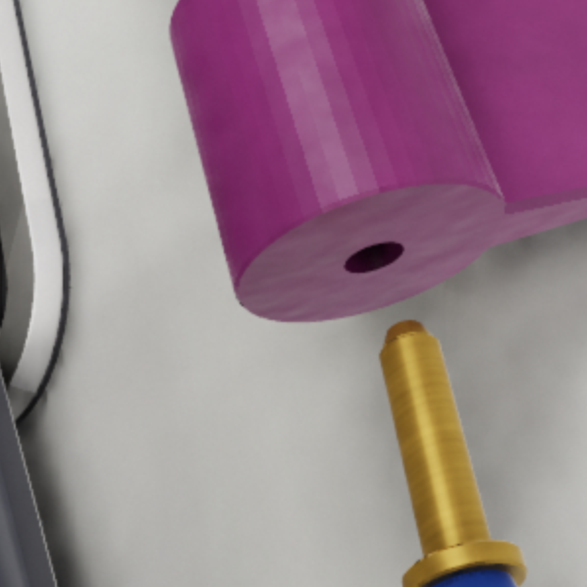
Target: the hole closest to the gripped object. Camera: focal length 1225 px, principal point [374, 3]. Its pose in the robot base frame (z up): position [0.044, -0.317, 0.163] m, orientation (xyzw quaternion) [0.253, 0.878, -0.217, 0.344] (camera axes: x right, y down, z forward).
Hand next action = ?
Swing the gripped object's back end 4.4 deg right and 9.9 deg to the far side, pivoting on its leading end. Shift the gripped object 0.9 mm left and 4.7 mm to the far side. Then push it straight in.

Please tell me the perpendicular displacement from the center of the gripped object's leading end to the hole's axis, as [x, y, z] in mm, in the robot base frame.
[3.7, 0.0, -3.0]

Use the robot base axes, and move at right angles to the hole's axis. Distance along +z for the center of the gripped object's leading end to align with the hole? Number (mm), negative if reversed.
-3.0

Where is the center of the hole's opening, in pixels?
[374, 257]

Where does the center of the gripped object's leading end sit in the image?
[404, 328]

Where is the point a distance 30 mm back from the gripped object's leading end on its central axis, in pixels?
[460, 562]

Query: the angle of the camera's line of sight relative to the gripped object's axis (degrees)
60.9 deg

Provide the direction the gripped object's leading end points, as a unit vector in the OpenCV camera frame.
[-0.20, -0.70, 0.69]

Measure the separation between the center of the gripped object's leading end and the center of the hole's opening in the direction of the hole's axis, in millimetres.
12.5 mm

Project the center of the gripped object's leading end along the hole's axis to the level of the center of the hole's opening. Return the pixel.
[375, 242]
